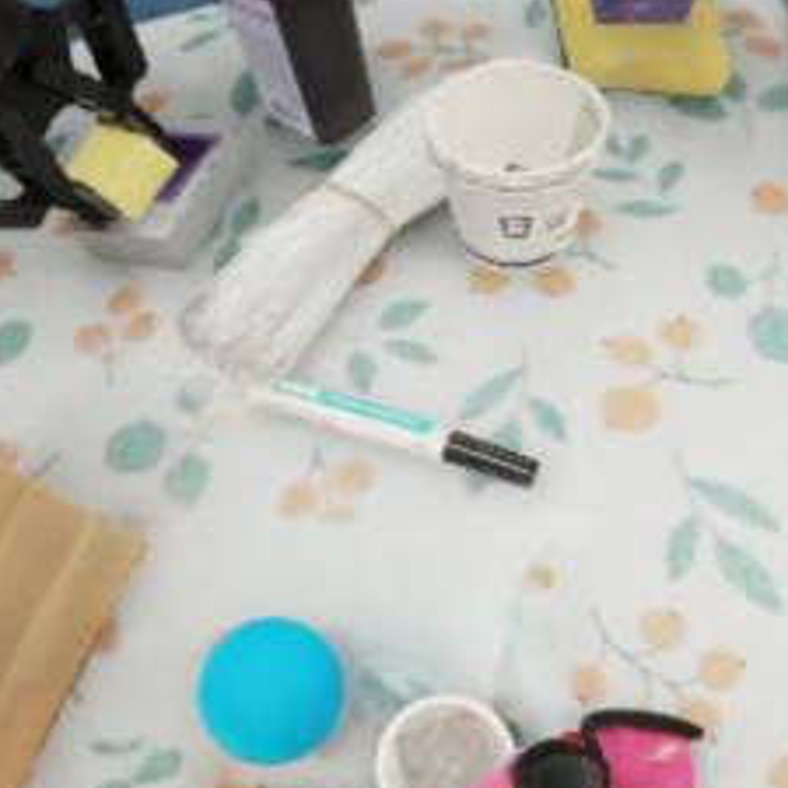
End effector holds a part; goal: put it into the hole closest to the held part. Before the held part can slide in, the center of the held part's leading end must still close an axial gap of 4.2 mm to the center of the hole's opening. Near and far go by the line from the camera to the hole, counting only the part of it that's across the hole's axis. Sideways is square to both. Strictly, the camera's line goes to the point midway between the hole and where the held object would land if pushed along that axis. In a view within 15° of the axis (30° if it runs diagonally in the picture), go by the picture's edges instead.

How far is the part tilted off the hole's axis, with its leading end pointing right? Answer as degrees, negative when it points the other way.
10
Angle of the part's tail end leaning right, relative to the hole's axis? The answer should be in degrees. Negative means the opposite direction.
-10
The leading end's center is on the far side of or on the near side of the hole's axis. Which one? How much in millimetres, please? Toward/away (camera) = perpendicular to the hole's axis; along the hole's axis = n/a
Can't tell exactly from this view: probably between 17.0 mm to the near side and 3.0 mm to the near side. I'd look again from closer, or from another side.
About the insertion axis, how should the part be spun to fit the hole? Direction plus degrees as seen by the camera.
CCW 10°
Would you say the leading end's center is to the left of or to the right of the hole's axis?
Left
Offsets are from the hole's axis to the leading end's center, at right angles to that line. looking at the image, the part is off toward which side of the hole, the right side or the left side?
the left side
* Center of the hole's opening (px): (159, 164)
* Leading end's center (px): (134, 184)
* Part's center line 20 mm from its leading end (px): (115, 169)
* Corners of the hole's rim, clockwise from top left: (147, 134), (212, 140), (172, 197), (108, 190)
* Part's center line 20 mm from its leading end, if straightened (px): (120, 163)
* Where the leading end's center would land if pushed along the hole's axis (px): (137, 189)
